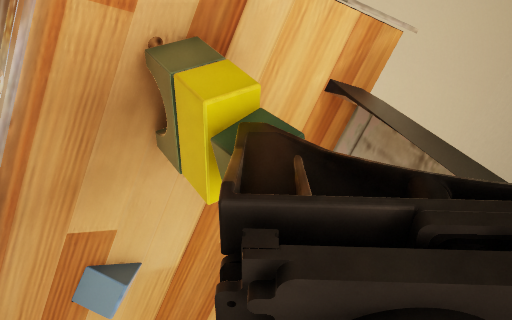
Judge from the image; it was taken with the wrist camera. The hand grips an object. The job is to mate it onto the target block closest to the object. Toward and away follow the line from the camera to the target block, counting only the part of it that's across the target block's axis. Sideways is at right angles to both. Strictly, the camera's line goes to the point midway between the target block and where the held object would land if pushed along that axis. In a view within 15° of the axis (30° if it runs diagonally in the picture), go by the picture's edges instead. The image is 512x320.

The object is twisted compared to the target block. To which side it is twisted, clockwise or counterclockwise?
Counterclockwise

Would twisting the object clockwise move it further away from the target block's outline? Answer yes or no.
No

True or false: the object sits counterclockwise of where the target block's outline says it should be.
True.

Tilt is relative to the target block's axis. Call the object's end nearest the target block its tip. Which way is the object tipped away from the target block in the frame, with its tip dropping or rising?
dropping

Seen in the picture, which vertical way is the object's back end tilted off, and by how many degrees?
Up, 6.2°

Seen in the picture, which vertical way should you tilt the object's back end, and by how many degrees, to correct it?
Down, 6.2°

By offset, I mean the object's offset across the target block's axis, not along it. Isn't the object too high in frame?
Yes

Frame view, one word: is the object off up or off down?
up

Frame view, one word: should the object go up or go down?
down
